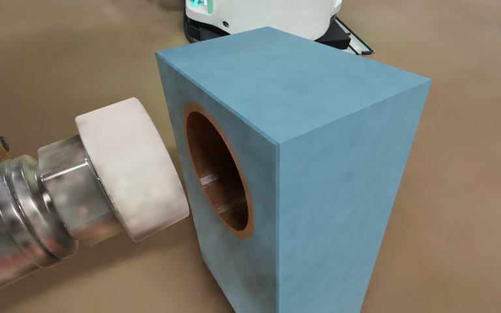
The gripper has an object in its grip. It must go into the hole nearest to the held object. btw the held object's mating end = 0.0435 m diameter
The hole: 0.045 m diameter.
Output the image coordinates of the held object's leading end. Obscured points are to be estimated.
(161, 158)
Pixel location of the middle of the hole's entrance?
(214, 172)
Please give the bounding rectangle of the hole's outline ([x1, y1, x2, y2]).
[186, 111, 248, 230]
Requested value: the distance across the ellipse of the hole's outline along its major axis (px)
129 px
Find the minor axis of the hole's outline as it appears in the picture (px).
39 px
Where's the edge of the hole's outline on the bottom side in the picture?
(237, 230)
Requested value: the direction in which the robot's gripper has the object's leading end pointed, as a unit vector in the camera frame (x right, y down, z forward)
[0.84, -0.40, 0.36]
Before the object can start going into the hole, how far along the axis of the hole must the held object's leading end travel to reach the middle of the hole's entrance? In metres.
0.0147 m
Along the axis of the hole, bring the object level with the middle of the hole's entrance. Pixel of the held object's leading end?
(200, 143)
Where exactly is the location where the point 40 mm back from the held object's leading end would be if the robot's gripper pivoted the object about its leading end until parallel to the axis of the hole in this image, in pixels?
(28, 207)
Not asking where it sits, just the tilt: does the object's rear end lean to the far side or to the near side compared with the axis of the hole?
far side
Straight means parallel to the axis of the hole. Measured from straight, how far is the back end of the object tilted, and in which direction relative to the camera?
3.2°, away from the camera
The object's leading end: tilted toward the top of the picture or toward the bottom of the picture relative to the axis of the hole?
up
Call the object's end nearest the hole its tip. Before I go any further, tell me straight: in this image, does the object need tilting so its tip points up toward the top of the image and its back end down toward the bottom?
No
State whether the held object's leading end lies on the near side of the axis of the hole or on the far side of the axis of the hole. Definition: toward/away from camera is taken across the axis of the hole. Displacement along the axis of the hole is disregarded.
far side
